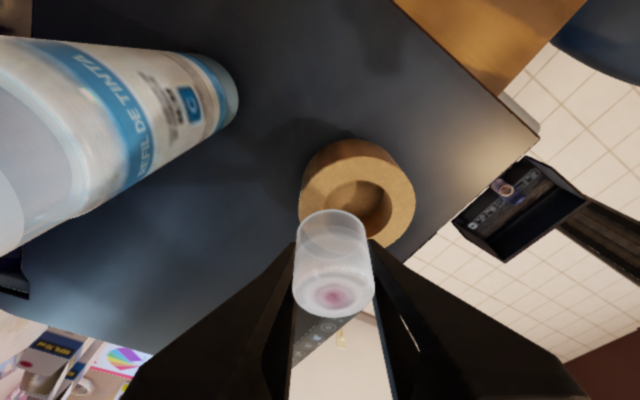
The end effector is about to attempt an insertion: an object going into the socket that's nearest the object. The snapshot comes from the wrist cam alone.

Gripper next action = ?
Tilt the object's rear end 3 deg toward the camera, pivoting on its leading end. Move the object 15.2 mm right and 3.5 mm toward the camera. Then push it straight in.
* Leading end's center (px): [331, 236]
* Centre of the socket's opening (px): [356, 212]
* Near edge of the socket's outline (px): [352, 180]
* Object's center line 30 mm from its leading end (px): [333, 286]
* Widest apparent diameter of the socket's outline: 72 px
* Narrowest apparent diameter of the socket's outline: 59 px
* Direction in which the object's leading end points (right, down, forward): [0.01, -0.55, 0.84]
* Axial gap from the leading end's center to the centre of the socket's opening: 13.4 mm
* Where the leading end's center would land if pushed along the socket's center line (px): [330, 221]
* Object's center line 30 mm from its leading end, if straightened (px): [334, 283]
